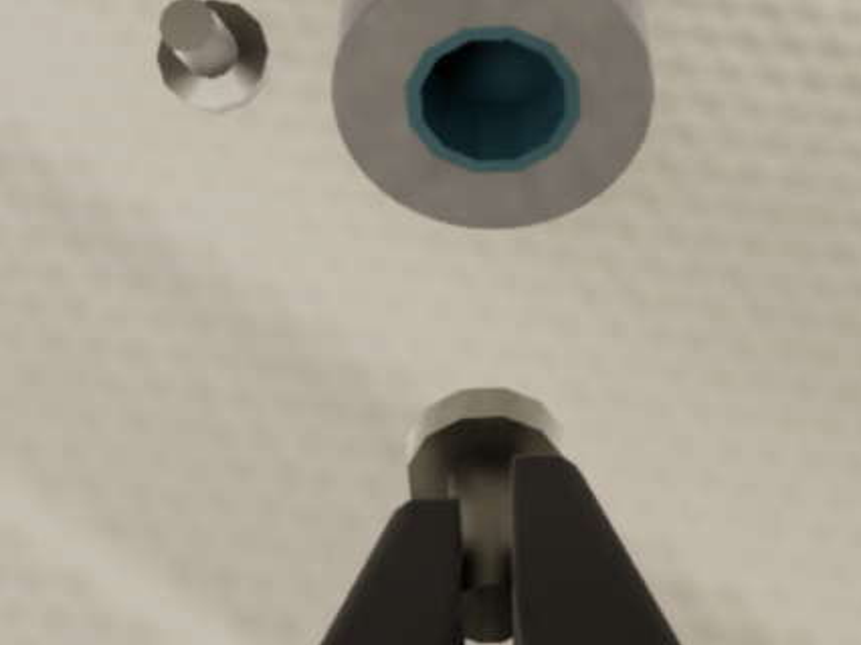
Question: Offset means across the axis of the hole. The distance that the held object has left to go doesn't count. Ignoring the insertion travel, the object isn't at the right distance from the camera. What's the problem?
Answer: It's too far from the camera.

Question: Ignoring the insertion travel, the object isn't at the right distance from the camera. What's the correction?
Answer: Bring it closer to the camera.
